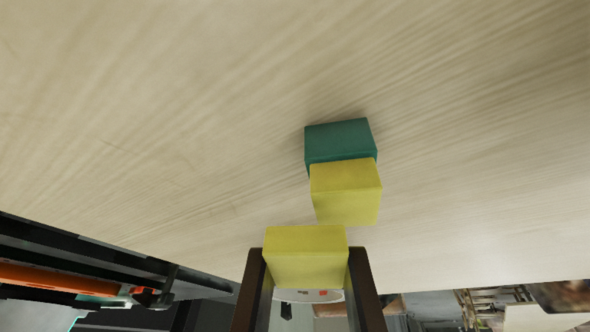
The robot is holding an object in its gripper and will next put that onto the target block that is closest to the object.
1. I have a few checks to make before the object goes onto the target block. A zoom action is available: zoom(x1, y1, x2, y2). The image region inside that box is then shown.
zoom(210, 62, 480, 332)
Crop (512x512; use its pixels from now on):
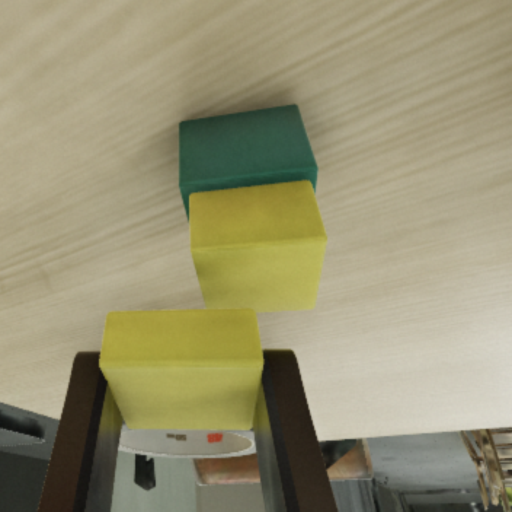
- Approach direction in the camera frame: [0.03, -0.76, 0.65]
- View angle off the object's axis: 64°
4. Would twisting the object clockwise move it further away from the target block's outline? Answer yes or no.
Yes
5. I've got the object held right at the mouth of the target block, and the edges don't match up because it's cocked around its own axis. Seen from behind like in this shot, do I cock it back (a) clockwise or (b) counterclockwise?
b
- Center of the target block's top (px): (259, 284)
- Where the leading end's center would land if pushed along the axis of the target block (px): (184, 286)
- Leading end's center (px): (184, 348)
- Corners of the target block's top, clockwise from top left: (188, 251), (330, 239), (316, 311), (207, 317)
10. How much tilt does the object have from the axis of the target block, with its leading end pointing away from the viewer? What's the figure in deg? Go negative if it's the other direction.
6
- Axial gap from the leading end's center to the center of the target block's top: 15 mm
